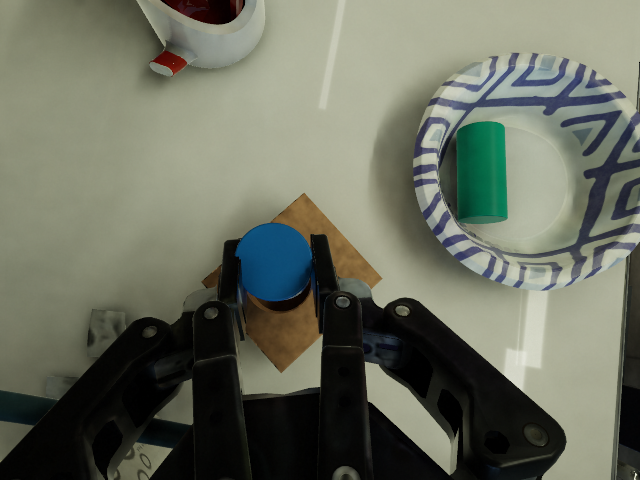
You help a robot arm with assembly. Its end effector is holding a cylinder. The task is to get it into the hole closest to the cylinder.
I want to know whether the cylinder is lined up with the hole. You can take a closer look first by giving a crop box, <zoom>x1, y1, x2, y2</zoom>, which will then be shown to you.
<zoom>200, 190, 370, 360</zoom>
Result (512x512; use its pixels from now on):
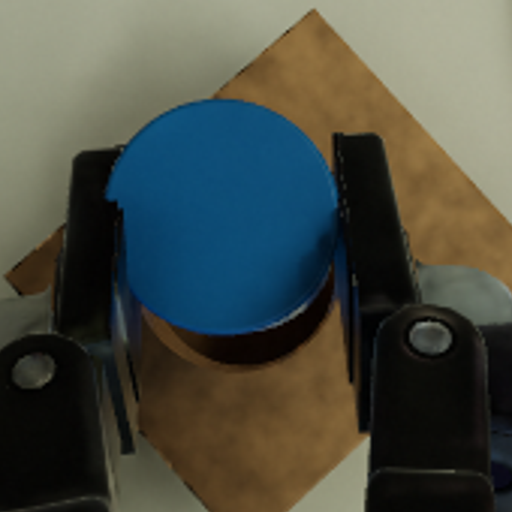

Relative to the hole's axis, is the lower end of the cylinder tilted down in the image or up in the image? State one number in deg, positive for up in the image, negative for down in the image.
-1

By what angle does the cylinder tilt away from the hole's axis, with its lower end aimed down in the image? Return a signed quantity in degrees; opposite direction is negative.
+1

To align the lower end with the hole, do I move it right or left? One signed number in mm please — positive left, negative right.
+2

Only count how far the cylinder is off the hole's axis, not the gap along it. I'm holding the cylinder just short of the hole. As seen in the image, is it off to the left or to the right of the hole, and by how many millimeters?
To the right, 2 mm

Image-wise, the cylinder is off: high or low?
High

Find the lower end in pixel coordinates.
(246, 242)

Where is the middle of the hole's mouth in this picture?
(237, 266)

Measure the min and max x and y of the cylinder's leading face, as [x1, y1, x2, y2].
[159, 156, 333, 330]

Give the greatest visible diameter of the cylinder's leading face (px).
176

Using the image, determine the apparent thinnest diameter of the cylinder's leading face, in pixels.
172

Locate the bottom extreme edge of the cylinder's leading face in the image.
(245, 331)

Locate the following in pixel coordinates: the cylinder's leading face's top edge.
(248, 155)

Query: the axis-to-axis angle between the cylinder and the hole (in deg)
1
